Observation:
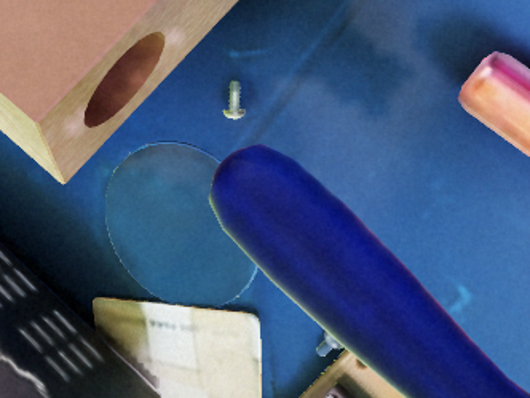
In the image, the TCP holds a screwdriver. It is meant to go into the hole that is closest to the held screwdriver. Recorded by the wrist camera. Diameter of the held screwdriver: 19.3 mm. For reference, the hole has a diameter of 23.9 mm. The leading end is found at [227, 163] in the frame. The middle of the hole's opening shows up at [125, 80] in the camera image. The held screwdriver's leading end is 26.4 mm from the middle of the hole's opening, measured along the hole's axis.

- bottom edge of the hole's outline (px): [86, 127]
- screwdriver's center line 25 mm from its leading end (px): [323, 256]
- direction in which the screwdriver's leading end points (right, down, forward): [-0.66, -0.64, 0.39]
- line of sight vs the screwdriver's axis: 74°
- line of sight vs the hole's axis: 73°
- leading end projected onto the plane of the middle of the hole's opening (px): [125, 79]

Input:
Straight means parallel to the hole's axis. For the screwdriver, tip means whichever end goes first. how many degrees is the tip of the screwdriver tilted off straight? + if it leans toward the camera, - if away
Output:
-7°

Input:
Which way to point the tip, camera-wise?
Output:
Toward the camera.
